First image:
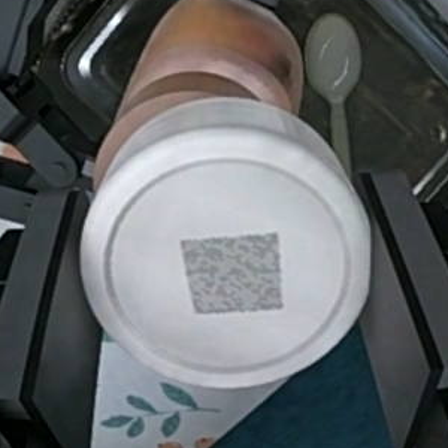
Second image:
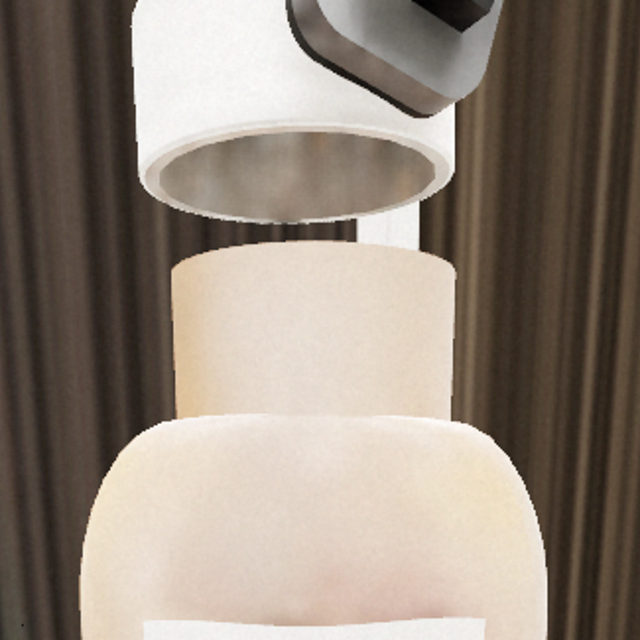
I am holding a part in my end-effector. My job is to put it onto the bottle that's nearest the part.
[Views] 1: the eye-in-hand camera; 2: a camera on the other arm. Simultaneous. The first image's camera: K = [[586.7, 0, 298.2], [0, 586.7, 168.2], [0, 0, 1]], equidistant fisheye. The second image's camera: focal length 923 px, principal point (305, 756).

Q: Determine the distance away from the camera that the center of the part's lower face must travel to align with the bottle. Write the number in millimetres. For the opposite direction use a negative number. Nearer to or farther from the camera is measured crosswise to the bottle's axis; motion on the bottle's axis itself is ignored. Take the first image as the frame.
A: 0.0
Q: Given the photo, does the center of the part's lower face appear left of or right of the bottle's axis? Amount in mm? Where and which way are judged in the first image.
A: Right, 5.8 mm
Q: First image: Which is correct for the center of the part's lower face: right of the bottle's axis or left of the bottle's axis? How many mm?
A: Right, 5.8 mm
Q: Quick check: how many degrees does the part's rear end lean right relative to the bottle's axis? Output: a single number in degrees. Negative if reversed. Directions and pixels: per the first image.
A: 0
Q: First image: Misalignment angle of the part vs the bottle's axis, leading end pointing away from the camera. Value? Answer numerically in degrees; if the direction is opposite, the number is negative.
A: 1
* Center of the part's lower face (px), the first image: (225, 222)
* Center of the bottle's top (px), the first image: (192, 190)
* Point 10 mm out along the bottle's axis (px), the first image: (190, 214)
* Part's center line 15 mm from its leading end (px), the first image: (227, 266)
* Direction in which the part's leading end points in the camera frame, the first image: [-0.13, -0.33, 0.94]
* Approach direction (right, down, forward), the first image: [-0.13, -0.35, 0.93]
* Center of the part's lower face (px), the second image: (297, 182)
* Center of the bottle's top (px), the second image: (312, 277)
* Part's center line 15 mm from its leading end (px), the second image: (293, 49)
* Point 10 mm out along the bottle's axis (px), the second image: (312, 191)
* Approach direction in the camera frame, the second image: [0.01, 0.96, 0.27]
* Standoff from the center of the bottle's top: 12.7 mm
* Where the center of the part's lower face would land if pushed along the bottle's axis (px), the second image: (298, 287)
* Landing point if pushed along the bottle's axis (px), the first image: (224, 191)
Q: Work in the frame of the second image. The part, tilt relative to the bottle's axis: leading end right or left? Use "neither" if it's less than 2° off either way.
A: neither
